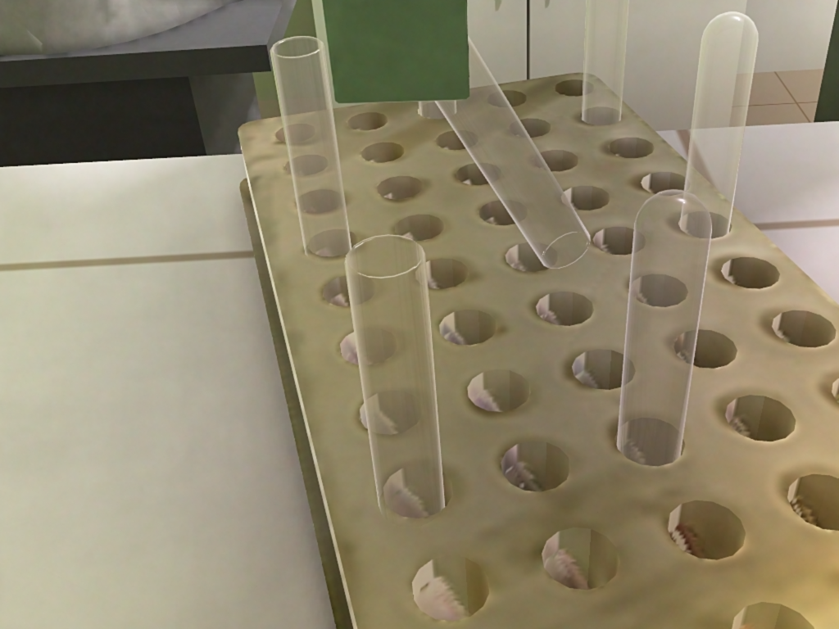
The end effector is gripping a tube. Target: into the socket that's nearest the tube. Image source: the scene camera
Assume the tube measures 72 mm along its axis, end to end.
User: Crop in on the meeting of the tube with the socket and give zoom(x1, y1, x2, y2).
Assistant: zoom(390, 70, 700, 380)
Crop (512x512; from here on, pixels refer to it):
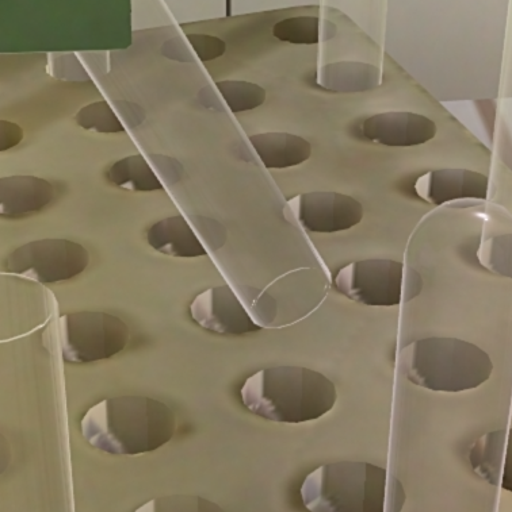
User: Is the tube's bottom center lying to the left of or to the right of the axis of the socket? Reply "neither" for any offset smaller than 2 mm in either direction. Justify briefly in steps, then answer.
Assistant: Bottom at [291, 297], socket at [288, 393]
Gap along the axis ≈ 14.6 mm
Pushed straight in, it lands at [288, 391]
Its miss has a component of 0.5 px left
Scale that way ≈ 7.77 px/mm
Offset = 0.5 / 7.77 = 0.1 mm
=> neither
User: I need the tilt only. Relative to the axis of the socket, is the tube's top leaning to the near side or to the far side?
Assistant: near side
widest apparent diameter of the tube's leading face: 92 px
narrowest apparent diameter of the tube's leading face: 50 px
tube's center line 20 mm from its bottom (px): [215, 179]
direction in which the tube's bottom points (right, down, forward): [0.53, 0.66, 0.53]
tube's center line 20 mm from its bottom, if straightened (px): [295, 155]
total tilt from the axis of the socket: 28°
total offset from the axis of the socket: 0.5 mm
